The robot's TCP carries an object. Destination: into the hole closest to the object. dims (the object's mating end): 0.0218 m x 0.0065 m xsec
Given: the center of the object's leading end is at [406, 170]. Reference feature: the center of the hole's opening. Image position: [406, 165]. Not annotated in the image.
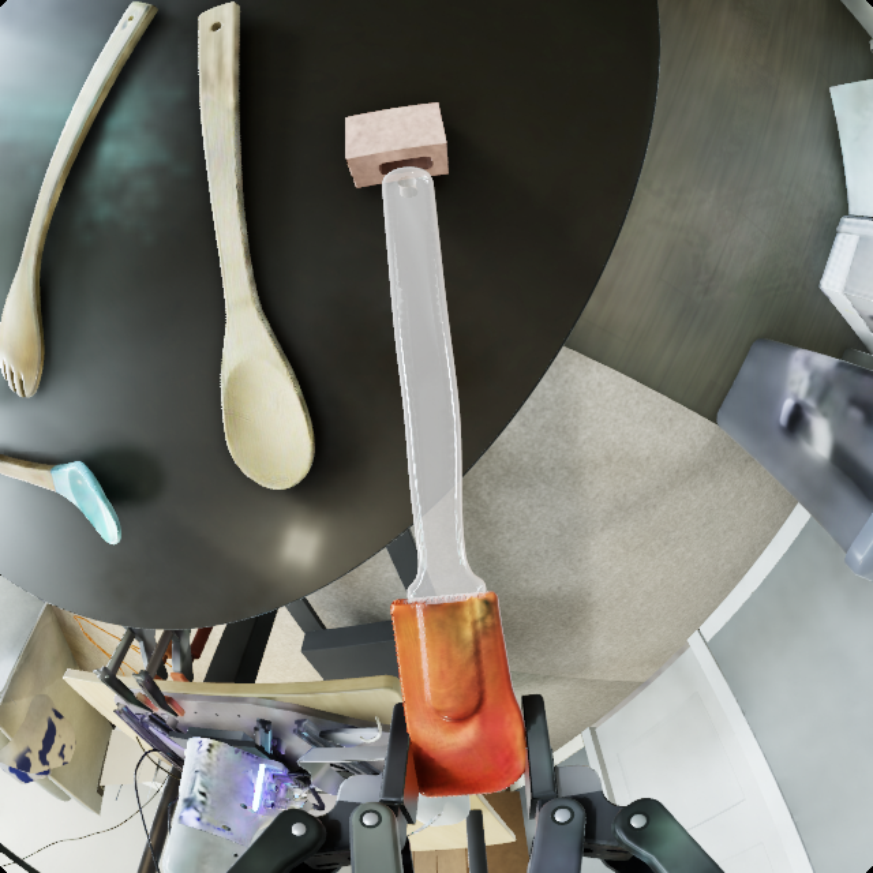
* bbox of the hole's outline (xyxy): [378, 156, 433, 174]
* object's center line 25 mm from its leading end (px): [410, 207]
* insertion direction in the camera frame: [-0.12, -0.99, 0.12]
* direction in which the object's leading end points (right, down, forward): [-0.11, -0.96, 0.26]
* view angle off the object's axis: 38 deg
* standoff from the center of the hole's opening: 2.9 mm
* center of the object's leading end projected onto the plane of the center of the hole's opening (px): [405, 166]
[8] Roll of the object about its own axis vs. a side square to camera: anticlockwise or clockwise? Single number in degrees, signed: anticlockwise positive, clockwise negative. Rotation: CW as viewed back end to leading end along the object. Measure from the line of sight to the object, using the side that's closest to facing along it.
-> 0
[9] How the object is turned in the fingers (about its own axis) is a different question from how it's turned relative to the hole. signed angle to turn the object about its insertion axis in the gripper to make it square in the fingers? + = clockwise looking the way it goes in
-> -5°
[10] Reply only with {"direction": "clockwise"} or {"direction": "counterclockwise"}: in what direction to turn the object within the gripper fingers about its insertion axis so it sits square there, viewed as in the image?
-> {"direction": "counterclockwise"}
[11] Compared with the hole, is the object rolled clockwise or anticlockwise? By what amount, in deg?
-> 3 deg clockwise
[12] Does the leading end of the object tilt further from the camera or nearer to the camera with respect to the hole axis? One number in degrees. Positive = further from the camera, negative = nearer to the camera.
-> 9
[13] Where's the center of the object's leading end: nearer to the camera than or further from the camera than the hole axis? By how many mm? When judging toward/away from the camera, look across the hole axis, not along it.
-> 0.0 mm
